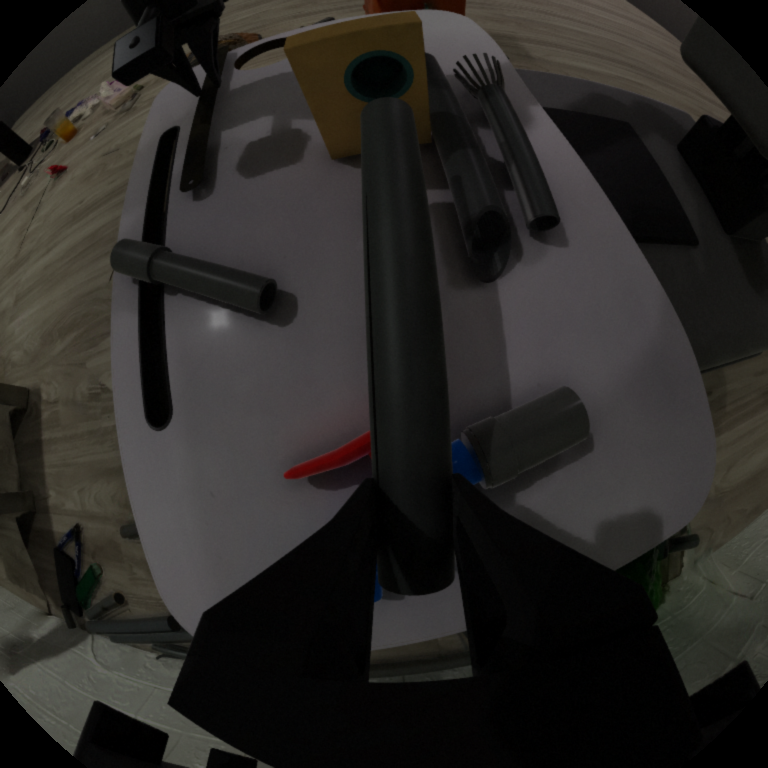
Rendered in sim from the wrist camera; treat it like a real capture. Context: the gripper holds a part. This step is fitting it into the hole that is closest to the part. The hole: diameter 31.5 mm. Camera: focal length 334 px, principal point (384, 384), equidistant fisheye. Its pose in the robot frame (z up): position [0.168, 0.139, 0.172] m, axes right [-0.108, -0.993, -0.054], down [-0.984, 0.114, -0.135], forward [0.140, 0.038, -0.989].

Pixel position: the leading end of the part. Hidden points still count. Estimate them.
(387, 116)
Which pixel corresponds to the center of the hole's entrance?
(379, 77)
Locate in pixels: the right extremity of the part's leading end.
(413, 113)
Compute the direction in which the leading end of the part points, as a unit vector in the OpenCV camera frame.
[-0.05, -0.99, 0.13]
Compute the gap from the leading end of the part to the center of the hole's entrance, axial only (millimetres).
32 mm
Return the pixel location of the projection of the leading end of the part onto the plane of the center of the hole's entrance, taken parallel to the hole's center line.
(380, 87)
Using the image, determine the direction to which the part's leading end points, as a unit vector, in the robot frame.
[1.00, -0.06, 0.00]
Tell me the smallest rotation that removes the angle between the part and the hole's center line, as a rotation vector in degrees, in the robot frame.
[0, 0, 3]
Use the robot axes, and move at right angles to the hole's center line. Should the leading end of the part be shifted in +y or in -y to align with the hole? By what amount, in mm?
0 mm
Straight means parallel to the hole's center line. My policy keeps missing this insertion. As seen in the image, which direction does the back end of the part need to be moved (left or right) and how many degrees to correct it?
Right, 3 degrees
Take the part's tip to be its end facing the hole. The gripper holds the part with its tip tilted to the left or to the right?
The tip is tilted to the right.
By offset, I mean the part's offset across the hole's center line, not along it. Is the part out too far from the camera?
Yes
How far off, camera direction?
8 mm too far from the camera.
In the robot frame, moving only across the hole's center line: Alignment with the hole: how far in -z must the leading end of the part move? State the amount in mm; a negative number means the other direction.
-8
